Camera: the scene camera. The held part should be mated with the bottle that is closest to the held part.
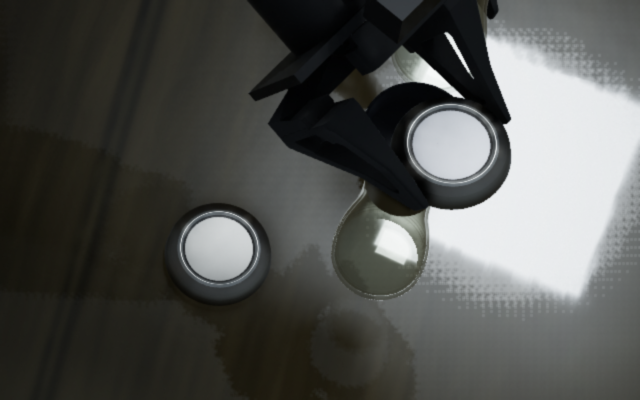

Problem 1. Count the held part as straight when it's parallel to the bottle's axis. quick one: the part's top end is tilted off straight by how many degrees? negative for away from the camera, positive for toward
-3°
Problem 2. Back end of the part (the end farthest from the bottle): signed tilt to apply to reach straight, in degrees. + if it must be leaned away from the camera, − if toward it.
-3°
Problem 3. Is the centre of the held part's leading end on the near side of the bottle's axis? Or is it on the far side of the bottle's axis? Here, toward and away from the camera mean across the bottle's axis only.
near side
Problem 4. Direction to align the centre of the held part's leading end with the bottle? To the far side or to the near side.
far side
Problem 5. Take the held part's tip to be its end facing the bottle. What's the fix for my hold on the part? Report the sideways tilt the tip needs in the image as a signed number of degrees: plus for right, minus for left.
-6°
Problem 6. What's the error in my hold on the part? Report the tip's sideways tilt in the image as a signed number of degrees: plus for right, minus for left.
6°
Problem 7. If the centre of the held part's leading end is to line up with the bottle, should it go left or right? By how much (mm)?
20.2 mm left
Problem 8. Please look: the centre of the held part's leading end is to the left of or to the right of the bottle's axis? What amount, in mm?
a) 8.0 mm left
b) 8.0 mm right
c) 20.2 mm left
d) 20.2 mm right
d
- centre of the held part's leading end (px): (450, 155)
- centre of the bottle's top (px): (417, 132)
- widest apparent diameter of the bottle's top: 113 px
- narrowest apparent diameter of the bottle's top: 102 px
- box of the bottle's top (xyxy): [361, 82, 472, 184]
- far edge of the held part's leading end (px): (467, 104)
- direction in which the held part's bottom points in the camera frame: [-0.01, 0.44, 0.90]
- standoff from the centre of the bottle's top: 5.5 mm
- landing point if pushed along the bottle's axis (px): (448, 159)
